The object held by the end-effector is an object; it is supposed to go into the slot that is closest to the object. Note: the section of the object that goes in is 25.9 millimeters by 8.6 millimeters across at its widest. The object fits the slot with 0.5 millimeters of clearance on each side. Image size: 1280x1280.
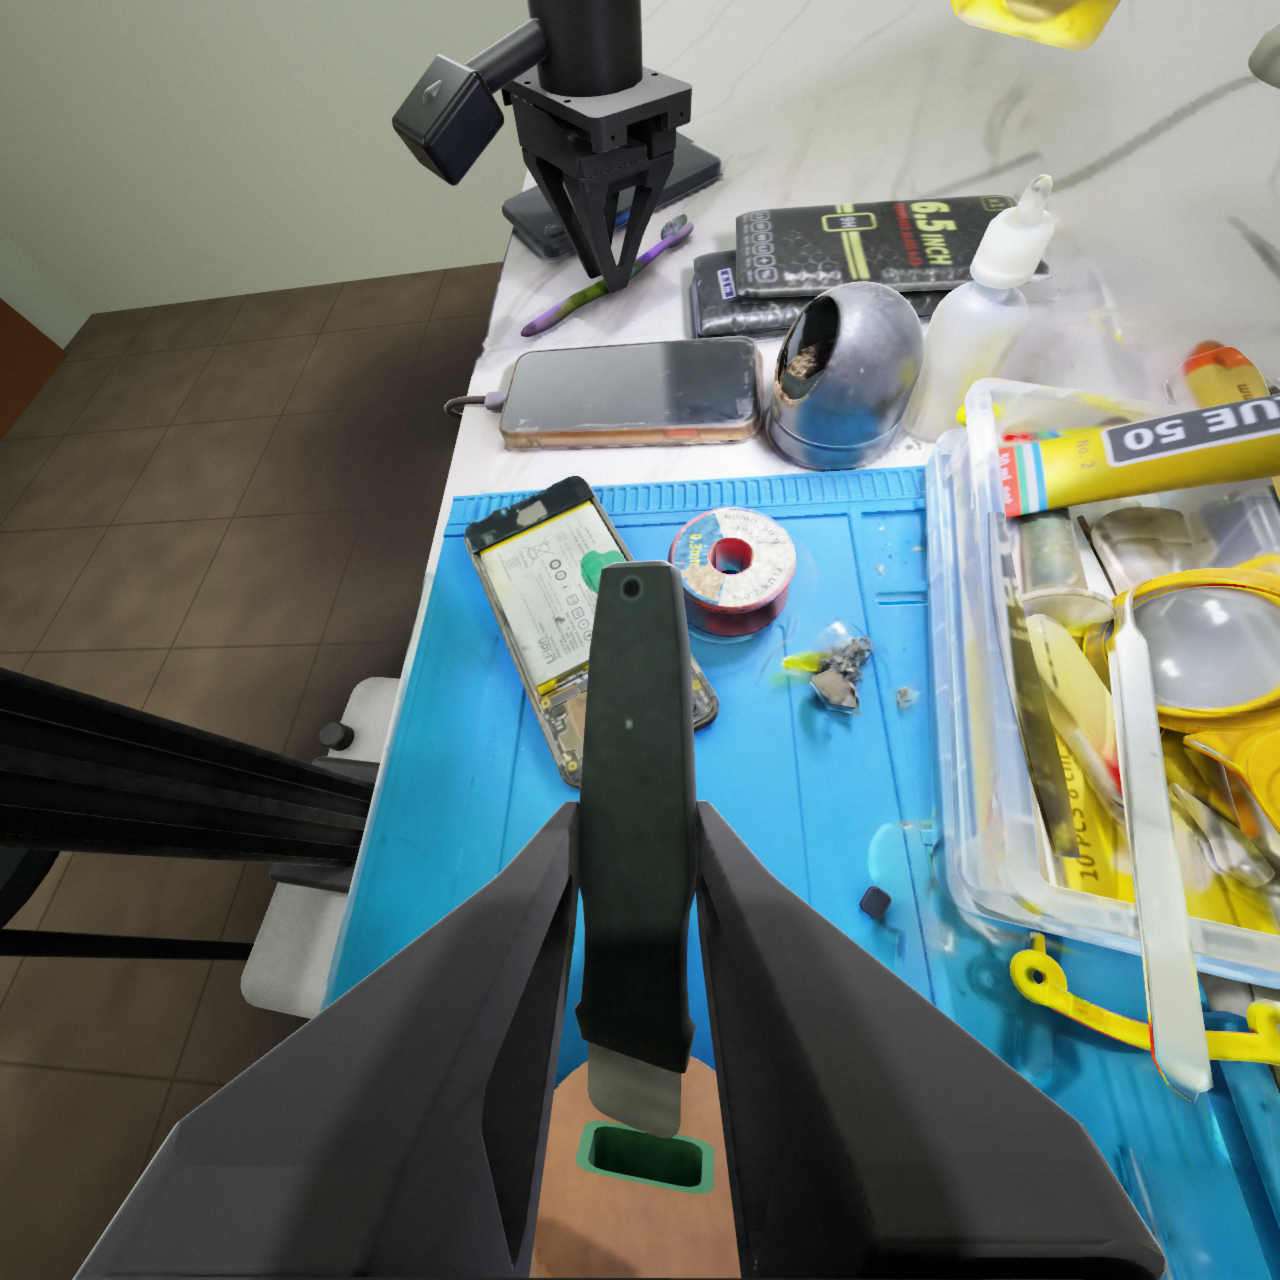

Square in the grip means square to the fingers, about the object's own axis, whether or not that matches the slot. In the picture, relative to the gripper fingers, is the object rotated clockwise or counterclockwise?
It's rotated clockwise.
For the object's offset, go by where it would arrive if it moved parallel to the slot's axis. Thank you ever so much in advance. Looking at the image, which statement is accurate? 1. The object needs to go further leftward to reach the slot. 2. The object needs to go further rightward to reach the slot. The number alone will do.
2
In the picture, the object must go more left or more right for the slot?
More right
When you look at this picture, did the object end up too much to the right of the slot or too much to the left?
left
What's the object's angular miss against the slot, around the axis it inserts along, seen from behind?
13.0 degrees clockwise
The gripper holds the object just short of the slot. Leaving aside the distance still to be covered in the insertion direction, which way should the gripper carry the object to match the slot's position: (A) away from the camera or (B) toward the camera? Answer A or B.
A
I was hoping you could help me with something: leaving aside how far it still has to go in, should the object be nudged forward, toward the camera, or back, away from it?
back
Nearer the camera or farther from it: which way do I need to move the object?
Farther from it.
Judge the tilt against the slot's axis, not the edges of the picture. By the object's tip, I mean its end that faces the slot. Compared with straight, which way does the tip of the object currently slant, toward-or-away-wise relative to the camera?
Toward the camera
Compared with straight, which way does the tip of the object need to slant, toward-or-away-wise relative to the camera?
Away from the camera
